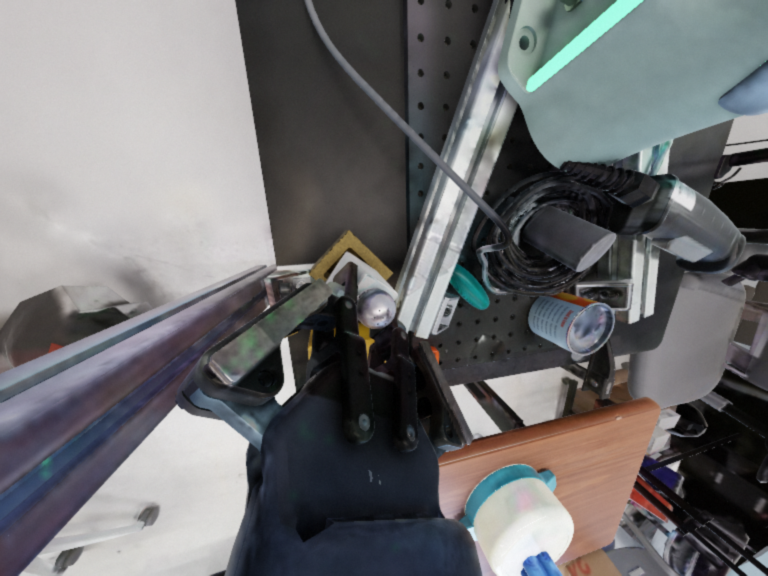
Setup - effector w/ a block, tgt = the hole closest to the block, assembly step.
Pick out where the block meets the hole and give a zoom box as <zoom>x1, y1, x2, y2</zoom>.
<zoom>270, 200, 400, 330</zoom>
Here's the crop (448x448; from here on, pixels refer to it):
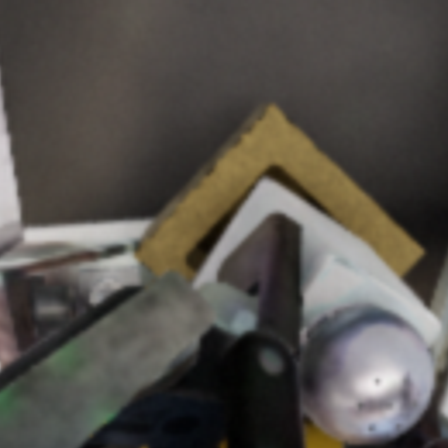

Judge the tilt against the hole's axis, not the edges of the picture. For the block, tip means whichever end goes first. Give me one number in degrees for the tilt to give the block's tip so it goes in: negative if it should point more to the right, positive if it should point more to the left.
-8°

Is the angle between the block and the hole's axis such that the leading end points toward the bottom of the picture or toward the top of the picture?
Up

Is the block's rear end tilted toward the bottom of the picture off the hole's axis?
Yes

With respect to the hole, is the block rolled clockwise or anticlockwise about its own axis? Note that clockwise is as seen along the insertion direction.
Anticlockwise

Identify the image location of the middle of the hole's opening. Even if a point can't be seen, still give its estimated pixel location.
[278, 255]

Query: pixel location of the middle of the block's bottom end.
[280, 266]

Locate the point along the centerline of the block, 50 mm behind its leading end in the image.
[337, 340]

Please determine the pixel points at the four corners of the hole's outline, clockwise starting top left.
[274, 160], [371, 251], [282, 345], [181, 260]

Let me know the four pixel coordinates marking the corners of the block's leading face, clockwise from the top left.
[263, 172], [370, 246], [295, 352], [183, 288]

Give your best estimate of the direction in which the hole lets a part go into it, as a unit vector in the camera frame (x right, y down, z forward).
[-0.21, -0.26, 0.94]

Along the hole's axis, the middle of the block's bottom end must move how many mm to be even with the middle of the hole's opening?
Hard to tell when looking along the axis: roughly 0 to 16 mm. A side view would settle it.

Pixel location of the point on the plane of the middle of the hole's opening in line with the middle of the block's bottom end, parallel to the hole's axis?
[277, 259]

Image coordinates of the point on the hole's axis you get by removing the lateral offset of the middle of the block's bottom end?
[281, 262]
